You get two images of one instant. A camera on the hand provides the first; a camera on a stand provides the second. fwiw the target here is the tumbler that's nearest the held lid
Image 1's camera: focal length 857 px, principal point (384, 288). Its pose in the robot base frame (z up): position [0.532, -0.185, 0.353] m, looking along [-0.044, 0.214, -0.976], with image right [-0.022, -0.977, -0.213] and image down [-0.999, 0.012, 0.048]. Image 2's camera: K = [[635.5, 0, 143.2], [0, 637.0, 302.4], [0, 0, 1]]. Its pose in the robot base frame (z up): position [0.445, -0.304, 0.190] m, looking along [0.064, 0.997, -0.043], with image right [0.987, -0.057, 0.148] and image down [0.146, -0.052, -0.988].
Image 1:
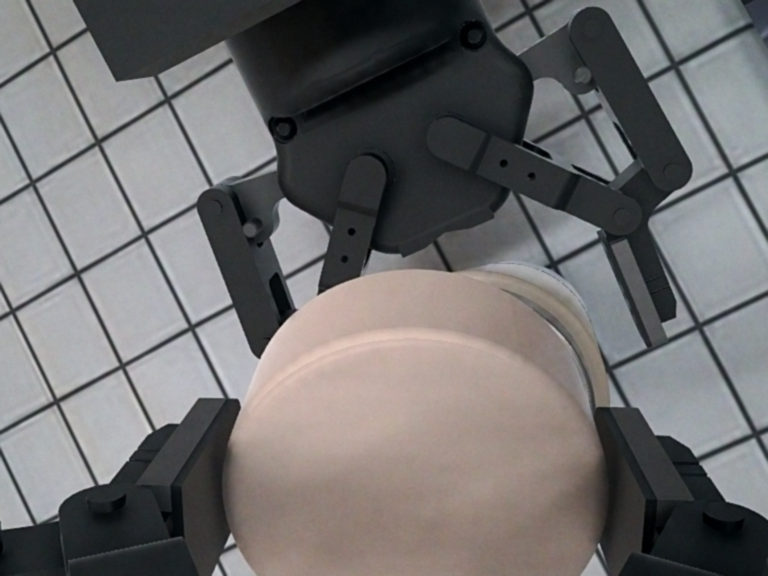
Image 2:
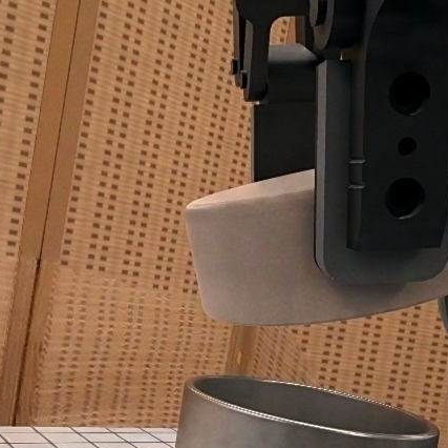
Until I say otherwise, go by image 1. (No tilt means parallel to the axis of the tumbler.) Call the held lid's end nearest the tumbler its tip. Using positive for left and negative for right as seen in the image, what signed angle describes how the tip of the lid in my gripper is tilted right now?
8°

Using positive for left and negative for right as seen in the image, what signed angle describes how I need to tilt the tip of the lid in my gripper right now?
-8°

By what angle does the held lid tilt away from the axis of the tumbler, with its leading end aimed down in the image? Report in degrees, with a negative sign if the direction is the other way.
-21

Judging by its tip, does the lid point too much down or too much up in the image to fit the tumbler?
up

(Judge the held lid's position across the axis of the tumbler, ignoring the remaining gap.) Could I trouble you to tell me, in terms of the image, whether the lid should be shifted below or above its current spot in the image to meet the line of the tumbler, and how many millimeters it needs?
Below, 4.3 mm
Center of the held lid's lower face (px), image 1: (416, 422)
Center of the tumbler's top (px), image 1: (464, 417)
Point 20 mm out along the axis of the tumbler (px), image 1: (452, 437)
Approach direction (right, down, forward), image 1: [0.21, -0.05, 0.98]
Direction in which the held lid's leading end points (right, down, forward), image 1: [0.05, -0.41, 0.91]
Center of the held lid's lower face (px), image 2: (335, 284)
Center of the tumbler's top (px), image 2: (306, 400)
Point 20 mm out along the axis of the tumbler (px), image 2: (320, 314)
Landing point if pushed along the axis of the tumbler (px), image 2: (316, 398)
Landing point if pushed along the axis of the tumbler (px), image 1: (438, 397)

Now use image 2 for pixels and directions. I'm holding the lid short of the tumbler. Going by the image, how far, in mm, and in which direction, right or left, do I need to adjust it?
2.2 mm, left

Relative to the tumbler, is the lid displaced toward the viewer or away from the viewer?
Away from the viewer

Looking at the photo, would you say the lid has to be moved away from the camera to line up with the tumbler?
No
